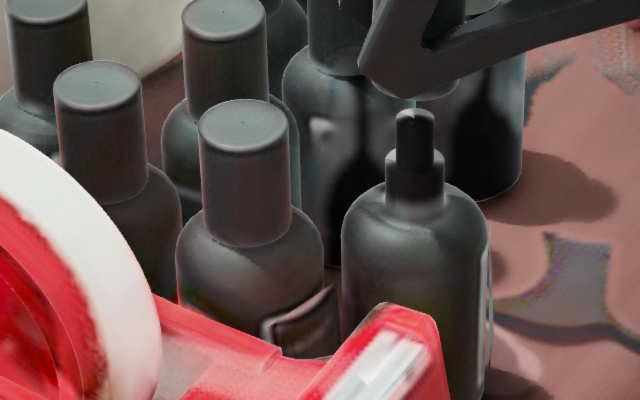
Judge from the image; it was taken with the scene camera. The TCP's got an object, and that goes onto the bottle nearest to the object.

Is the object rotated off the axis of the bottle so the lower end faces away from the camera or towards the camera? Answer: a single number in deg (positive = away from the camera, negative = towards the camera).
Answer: -1
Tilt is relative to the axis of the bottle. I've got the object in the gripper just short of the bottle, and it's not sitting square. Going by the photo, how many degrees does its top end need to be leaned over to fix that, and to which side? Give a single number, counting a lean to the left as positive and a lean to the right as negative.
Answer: 3°
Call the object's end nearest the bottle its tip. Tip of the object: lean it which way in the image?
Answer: Right
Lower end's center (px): [414, 77]
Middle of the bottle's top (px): [415, 118]
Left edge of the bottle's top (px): [395, 118]
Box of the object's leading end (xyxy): [369, 53, 459, 102]
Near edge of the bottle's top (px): [414, 129]
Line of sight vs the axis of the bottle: 56 degrees
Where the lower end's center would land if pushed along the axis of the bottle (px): [413, 119]
